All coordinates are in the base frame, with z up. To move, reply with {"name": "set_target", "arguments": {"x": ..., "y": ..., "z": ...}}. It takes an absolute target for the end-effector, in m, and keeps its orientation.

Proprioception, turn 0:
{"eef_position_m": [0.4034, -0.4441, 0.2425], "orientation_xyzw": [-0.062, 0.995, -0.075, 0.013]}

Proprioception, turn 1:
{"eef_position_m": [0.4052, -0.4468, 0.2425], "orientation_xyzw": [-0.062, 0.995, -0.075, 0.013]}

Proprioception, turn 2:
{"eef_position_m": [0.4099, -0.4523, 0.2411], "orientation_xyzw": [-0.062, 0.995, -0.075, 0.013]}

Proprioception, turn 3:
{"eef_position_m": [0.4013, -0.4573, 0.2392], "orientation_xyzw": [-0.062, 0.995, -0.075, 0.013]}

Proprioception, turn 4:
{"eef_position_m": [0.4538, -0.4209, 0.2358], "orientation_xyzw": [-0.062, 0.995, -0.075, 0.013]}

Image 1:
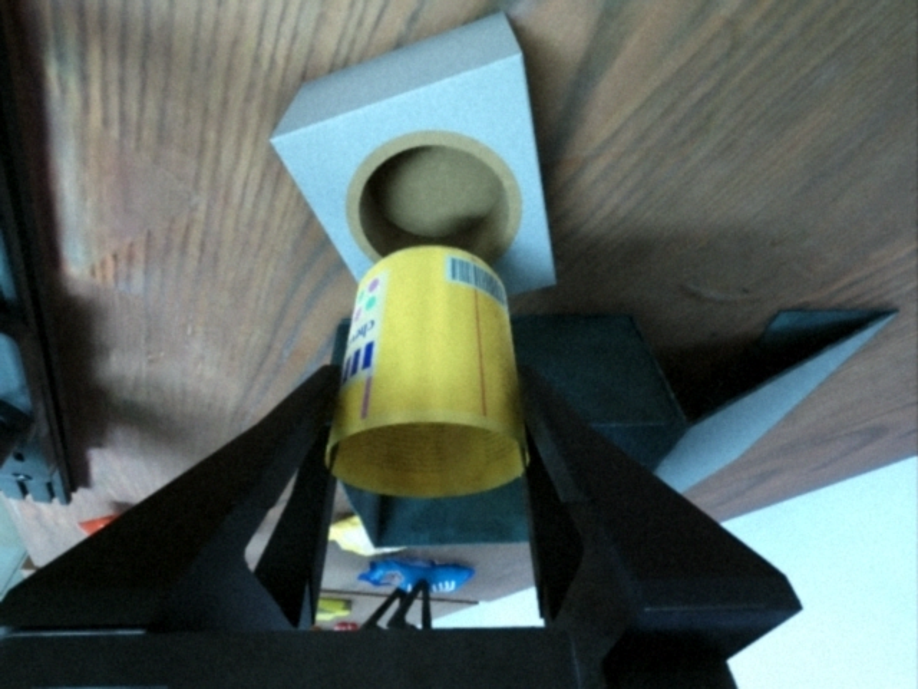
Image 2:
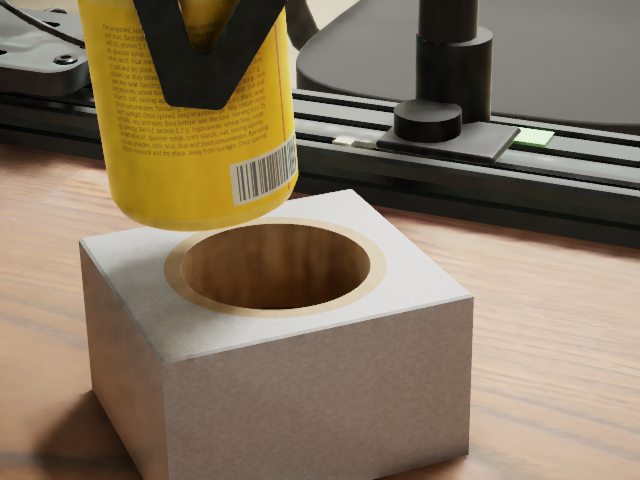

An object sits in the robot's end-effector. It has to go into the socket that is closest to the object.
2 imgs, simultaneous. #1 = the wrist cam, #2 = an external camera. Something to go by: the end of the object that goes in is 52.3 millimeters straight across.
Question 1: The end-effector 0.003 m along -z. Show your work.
Now at [0.4538, -0.4209, 0.2358]
Move by [0.0000, 0.0000, -0.0030]
x: 0.4538 + 0.0000 = 0.4538
y: -0.4209 + 0.0000 = -0.4209
z: 0.2358 - 0.0030 = 0.2328
Final answer: {"name": "set_target", "arguments": {"x": 0.4538, "y": -0.4209, "z": 0.2328}}
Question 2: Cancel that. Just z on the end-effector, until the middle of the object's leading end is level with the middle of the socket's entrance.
{"name": "set_target", "arguments": {"x": 0.4538, "y": -0.4209, "z": 0.2155}}
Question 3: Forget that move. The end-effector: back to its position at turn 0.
{"name": "set_target", "arguments": {"x": 0.4034, "y": -0.4441, "z": 0.2425}}
